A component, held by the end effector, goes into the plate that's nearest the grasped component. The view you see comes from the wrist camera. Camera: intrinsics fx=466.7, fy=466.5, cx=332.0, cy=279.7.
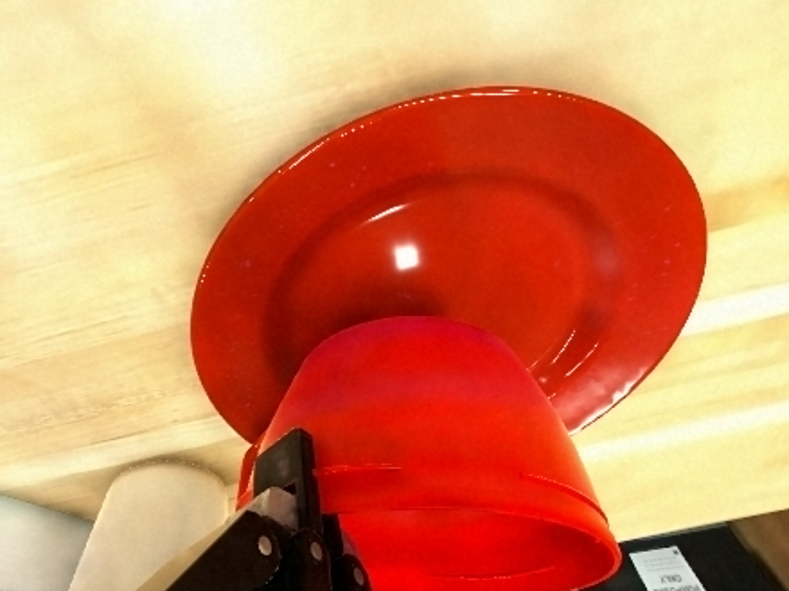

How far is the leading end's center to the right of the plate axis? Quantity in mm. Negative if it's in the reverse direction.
-25

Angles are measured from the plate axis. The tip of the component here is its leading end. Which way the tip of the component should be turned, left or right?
It should be turned to the left.

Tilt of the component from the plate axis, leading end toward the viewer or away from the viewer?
toward

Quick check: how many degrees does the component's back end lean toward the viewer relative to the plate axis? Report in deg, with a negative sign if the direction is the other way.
-6.7

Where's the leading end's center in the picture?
(405, 376)

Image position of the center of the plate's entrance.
(447, 347)

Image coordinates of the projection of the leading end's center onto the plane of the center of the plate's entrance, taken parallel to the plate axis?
(398, 353)
